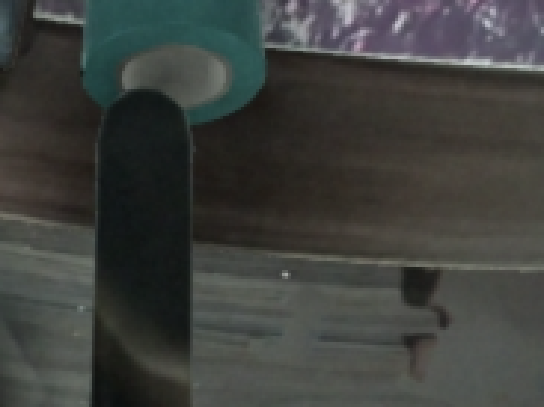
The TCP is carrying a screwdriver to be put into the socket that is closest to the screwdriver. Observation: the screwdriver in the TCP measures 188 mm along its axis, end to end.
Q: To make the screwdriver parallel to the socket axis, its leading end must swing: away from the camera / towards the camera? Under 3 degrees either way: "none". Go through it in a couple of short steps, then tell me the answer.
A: If it were straight, the screwdriver would be seen about 56° from end-on
It's seen about 71° from end-on
Its tail end leans 71 - 56 = 15° away from the camera, so its leading end points towards the camera
Final answer: away
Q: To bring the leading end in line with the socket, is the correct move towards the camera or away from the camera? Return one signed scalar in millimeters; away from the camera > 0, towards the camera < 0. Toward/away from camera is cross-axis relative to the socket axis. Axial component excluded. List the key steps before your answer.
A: Leading end at (145, 90), socket at (173, 78)
Gap along the axis ≈ 3.2 mm
Pushed straight in, it lands at (145, 77)
Its miss has a component of 1.4 px towards the camera
Scale that way ≈ 2.83 px/mm
Offset = 1.4 / 2.83 = 0.5 mm
Final answer: 0.5
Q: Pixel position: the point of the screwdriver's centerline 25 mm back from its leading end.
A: (144, 214)
